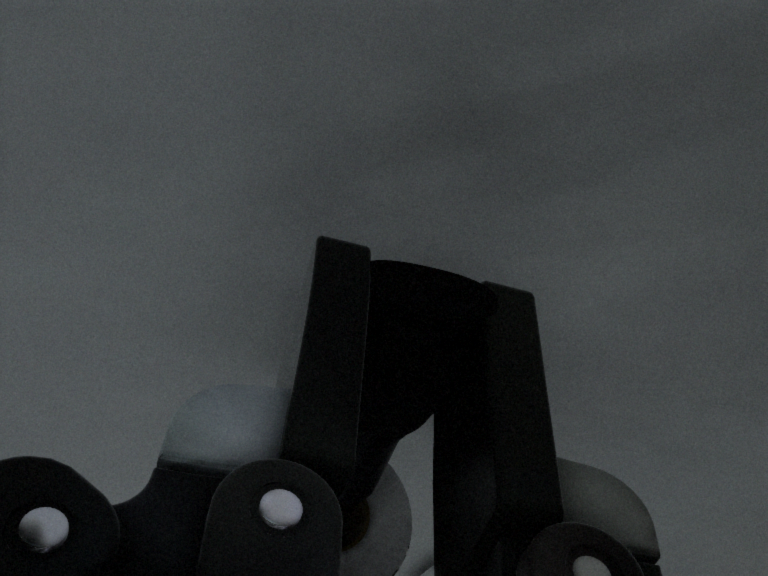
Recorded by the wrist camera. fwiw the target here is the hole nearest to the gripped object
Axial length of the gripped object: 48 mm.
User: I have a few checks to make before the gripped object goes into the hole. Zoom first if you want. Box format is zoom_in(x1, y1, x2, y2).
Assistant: zoom_in(210, 276, 510, 576)
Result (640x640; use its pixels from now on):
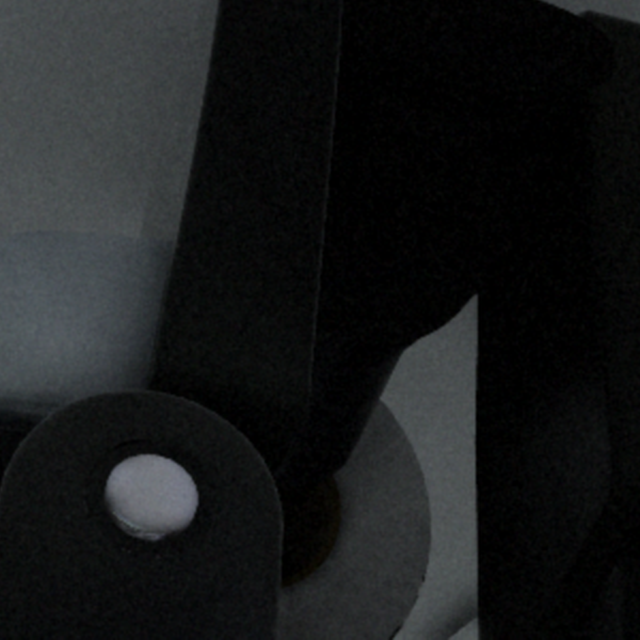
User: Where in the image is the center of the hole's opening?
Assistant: x=254, y=504
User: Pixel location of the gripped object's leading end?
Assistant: x=287, y=425
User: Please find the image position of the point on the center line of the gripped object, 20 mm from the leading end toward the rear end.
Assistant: x=351, y=282
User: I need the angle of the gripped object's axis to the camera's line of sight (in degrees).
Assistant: 32°
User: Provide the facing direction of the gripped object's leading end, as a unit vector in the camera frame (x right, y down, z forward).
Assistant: [-0.26, 0.65, 0.72]
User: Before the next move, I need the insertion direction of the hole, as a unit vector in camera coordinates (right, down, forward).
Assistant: [-0.29, 0.55, 0.79]
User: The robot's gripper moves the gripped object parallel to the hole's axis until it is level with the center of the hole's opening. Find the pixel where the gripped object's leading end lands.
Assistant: x=254, y=473
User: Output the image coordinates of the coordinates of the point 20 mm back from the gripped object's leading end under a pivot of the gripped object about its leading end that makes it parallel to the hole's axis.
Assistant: x=362, y=314
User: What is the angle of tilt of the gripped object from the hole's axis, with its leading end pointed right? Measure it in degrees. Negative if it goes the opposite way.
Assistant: 2
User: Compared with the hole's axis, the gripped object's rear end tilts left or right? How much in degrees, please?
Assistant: Left, 2°
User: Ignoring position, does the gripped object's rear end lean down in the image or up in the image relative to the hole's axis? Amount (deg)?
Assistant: Up, 7°
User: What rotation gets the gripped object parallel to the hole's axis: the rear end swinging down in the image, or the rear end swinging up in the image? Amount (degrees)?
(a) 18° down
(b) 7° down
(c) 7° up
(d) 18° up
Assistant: b
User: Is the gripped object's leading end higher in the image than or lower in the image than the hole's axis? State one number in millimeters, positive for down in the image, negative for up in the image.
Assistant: -2.6
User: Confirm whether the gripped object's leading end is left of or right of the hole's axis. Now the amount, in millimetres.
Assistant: Left, 0.1 mm
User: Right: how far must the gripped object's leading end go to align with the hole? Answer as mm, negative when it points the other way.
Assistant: 0.1
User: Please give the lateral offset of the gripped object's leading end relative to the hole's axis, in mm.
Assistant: 2.6 mm
